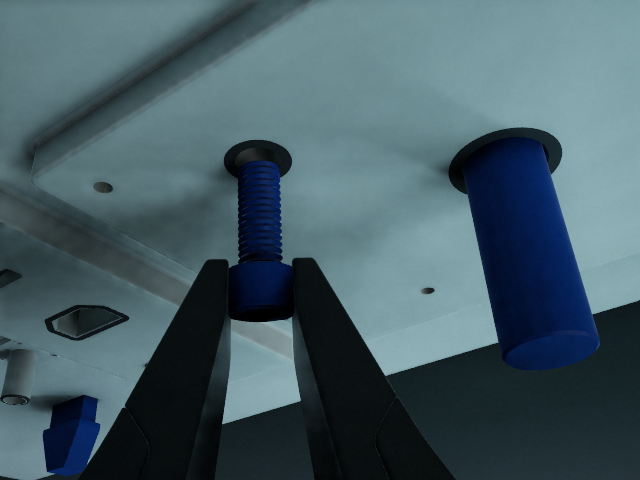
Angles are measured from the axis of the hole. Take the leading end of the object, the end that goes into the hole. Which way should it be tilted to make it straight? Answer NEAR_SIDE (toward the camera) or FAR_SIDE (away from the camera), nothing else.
FAR_SIDE
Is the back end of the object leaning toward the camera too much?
No
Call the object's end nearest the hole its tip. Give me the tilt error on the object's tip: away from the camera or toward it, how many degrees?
Toward the camera, 12.4°
